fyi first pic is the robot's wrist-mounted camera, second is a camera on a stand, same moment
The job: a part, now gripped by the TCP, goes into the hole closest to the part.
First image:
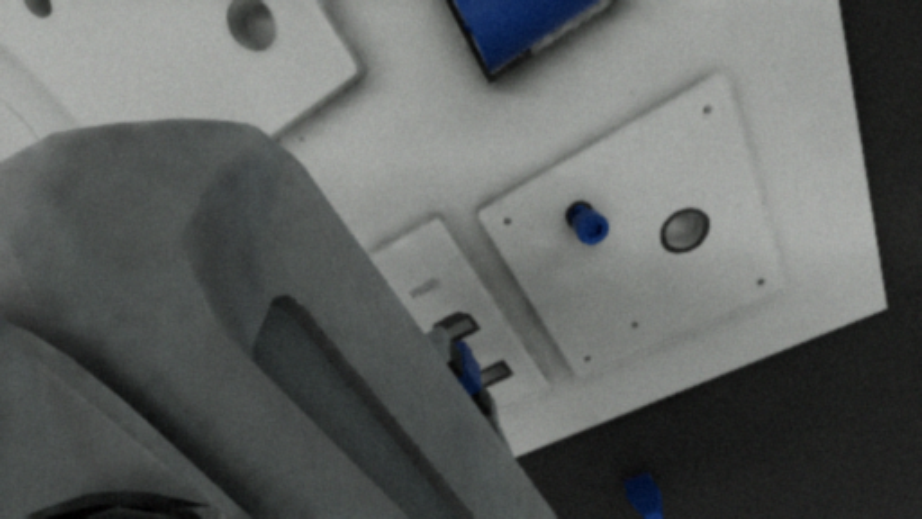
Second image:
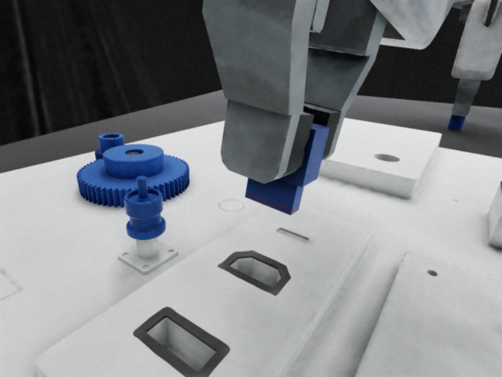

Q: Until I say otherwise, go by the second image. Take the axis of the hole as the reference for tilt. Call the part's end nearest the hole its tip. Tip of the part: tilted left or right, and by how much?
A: Left by 6°

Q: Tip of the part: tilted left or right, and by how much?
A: Left by 6°

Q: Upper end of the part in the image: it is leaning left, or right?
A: right

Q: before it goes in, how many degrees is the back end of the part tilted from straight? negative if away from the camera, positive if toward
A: -4°

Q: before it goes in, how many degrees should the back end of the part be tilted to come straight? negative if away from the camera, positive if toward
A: +4°

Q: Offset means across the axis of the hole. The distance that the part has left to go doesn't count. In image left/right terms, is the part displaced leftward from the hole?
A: No

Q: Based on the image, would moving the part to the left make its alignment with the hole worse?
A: No

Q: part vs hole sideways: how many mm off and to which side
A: 3.6 mm, right

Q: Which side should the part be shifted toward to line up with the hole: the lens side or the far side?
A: the lens side

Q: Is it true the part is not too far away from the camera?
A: No

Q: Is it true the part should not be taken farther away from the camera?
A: Yes
